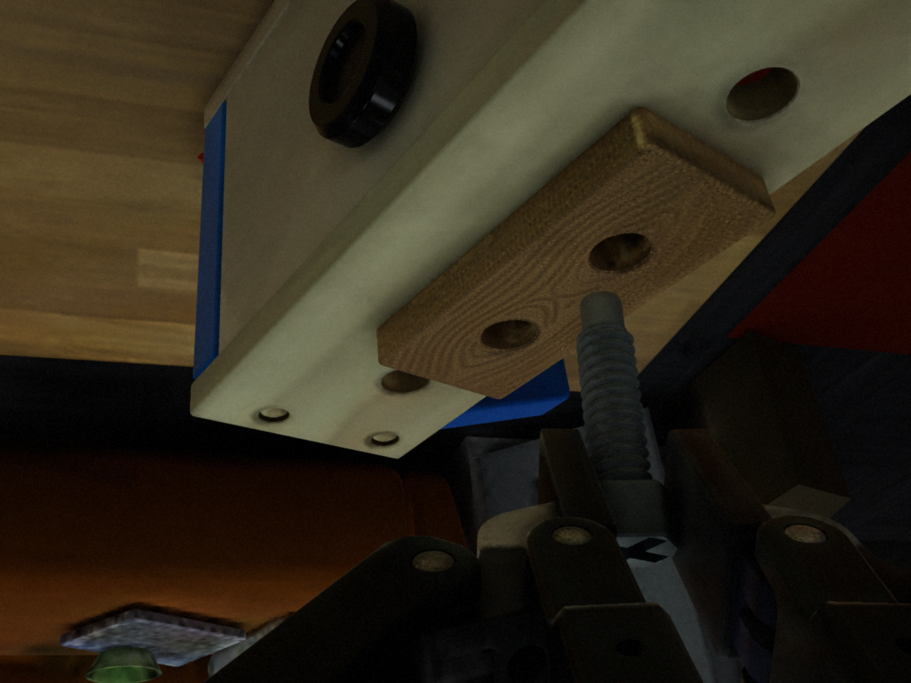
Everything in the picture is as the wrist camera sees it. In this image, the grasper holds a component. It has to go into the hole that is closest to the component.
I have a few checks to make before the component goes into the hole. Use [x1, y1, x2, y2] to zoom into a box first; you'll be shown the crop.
[500, 140, 780, 420]
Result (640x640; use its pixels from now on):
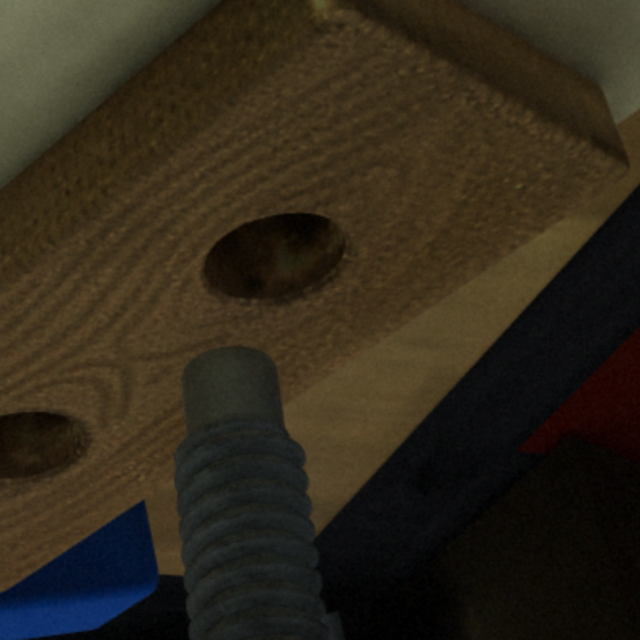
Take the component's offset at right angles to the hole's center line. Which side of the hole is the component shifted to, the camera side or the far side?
The camera side, 4 mm.
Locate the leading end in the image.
x=228, y=370
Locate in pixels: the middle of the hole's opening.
x=275, y=260
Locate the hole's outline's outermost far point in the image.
x=284, y=300
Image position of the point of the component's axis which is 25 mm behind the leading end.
x=257, y=622
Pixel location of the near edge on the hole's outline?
x=267, y=219
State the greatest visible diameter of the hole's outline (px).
144 px
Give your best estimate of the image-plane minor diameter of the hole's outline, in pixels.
81 px
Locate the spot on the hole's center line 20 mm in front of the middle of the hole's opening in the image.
x=321, y=442
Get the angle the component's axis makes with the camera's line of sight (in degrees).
56 degrees
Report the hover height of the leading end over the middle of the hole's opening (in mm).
13 mm
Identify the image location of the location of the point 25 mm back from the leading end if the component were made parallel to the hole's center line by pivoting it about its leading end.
x=286, y=620
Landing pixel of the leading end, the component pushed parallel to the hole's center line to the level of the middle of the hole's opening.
x=201, y=251
